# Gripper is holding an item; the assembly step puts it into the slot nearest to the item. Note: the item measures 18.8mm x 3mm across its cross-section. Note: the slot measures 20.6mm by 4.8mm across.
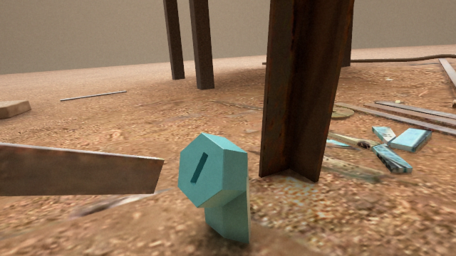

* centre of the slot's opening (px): [199, 169]
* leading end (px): [158, 176]
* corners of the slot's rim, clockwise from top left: [203, 151], [208, 155], [194, 186], [189, 182]
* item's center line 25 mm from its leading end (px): [109, 174]
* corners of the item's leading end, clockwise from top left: [162, 157], [165, 159], [154, 194], [151, 191]
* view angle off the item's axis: 56.5°
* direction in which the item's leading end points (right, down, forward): [0.67, 0.16, 0.72]
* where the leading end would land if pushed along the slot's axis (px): [197, 178]
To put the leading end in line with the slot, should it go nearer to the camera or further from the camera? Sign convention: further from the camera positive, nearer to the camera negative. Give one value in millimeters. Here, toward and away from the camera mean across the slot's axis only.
-0.7
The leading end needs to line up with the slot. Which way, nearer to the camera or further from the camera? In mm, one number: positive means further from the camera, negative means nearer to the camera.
-0.7
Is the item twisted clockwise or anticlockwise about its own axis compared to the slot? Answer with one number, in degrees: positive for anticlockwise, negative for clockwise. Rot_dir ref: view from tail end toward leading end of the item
7.2
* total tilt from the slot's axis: 0.9°
